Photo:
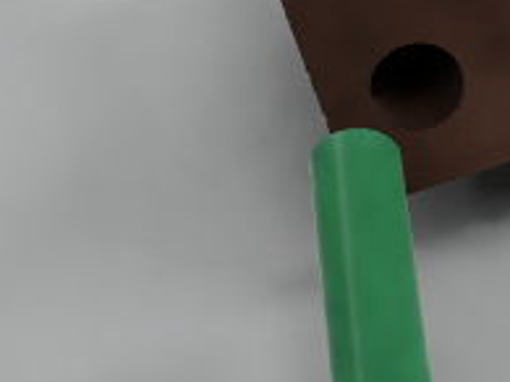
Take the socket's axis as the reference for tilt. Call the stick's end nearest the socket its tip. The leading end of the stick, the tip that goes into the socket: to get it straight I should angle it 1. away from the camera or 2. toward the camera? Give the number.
1

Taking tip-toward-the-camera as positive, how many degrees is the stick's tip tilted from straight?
17.8 degrees

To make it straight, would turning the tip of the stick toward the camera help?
No

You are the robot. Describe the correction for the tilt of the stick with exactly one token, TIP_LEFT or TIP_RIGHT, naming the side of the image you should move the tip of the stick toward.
TIP_LEFT

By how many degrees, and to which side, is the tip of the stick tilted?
4.8° to the right

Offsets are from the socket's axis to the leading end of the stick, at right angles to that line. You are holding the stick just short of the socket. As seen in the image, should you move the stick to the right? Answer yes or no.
Yes

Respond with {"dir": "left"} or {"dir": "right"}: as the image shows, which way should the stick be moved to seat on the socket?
{"dir": "right"}
